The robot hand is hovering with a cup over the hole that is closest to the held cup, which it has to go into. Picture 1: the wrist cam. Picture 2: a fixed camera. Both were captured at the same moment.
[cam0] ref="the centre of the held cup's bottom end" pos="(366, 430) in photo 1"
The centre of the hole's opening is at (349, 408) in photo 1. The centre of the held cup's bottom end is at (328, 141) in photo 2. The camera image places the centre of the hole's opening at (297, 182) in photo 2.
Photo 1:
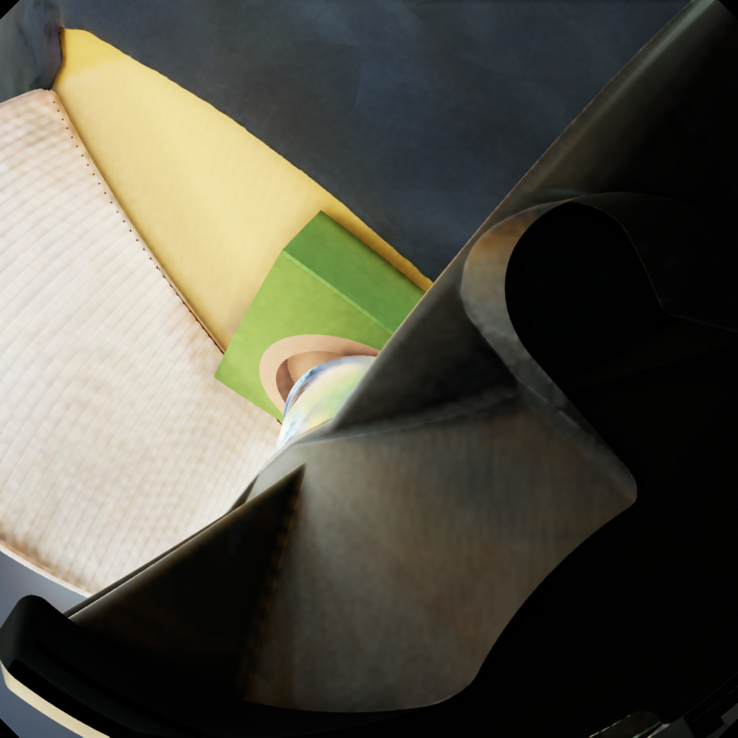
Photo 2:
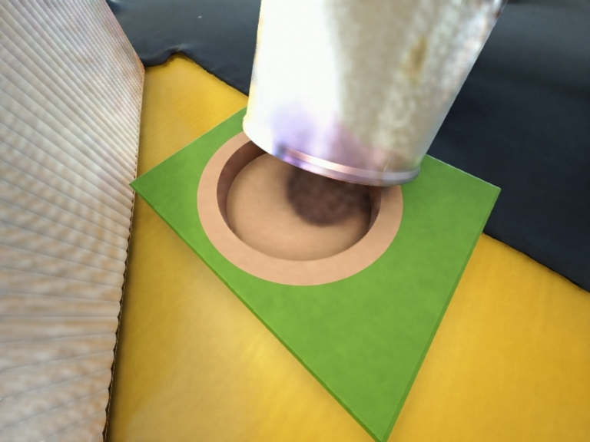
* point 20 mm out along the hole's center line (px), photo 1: (334, 447)
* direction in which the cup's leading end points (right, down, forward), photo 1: [0.06, -0.44, 0.90]
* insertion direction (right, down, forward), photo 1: [0.28, -0.73, 0.63]
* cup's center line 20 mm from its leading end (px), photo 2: (348, 78)
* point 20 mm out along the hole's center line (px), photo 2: (295, 144)
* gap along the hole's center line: 13.9 mm
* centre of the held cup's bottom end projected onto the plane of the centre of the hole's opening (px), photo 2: (325, 167)
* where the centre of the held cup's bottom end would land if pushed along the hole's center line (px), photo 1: (376, 403)
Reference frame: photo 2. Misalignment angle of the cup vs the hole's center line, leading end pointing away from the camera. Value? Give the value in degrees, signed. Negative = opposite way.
-24
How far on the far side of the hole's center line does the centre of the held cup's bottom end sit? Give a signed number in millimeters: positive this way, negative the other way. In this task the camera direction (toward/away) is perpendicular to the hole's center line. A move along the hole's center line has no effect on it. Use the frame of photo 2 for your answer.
9.2
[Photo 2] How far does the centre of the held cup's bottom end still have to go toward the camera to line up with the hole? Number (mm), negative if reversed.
9.2
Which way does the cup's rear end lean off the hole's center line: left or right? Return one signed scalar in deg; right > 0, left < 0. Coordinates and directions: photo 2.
11
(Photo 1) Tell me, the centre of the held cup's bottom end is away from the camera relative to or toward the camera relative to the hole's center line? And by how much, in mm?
toward, 11.4 mm
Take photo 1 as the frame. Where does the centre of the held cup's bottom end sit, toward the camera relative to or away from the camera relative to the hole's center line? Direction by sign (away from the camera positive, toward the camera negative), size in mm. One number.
-11.4
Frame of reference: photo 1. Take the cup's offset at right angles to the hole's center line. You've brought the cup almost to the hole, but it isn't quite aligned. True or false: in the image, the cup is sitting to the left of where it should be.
False
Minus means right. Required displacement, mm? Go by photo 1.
9.8 mm
